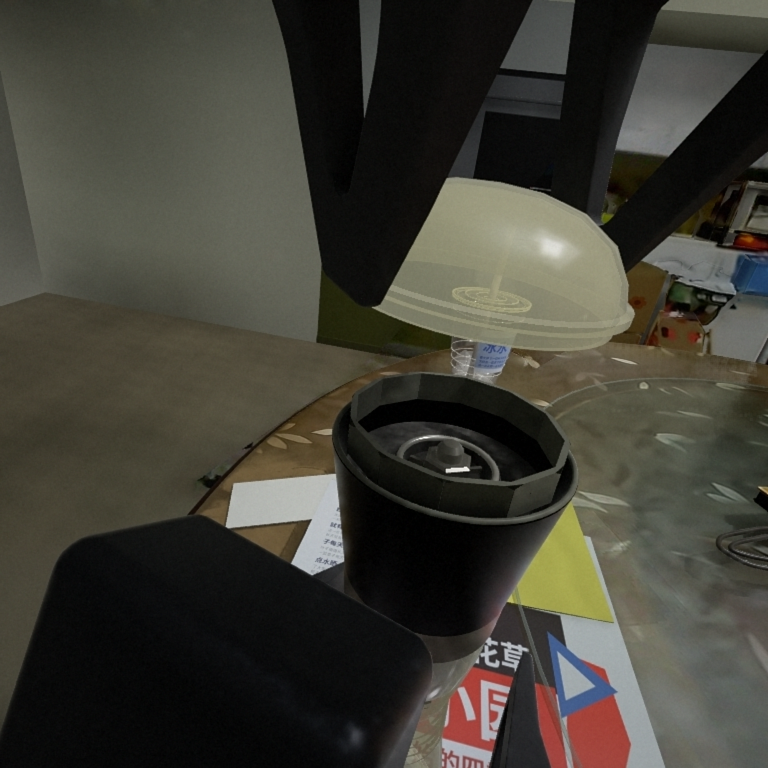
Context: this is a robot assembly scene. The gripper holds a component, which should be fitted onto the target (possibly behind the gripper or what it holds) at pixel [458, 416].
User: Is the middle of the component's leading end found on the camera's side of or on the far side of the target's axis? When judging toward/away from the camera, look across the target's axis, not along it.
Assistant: camera's side
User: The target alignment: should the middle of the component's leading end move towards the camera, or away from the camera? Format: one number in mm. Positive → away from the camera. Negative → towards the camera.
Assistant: 3.5
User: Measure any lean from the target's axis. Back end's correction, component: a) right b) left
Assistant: b
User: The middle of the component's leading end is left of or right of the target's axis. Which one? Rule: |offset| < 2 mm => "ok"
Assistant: left
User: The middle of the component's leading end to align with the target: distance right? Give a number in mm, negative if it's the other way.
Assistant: 2.6
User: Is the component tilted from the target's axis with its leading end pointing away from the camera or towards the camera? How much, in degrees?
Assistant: 2° away
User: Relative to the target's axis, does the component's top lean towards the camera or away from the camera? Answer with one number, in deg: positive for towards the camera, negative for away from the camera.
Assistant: 2
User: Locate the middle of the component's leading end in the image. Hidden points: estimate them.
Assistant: x=471, y=294
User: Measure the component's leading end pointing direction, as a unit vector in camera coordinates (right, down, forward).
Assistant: [-0.16, 0.88, 0.45]
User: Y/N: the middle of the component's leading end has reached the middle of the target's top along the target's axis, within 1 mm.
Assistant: no
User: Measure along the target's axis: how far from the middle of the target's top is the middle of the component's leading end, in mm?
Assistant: 29.6 mm
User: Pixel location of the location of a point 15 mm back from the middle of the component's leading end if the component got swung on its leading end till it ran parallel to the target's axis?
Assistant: x=487, y=216
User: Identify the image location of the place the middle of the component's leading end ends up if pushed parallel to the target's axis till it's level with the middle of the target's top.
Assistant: x=445, y=421
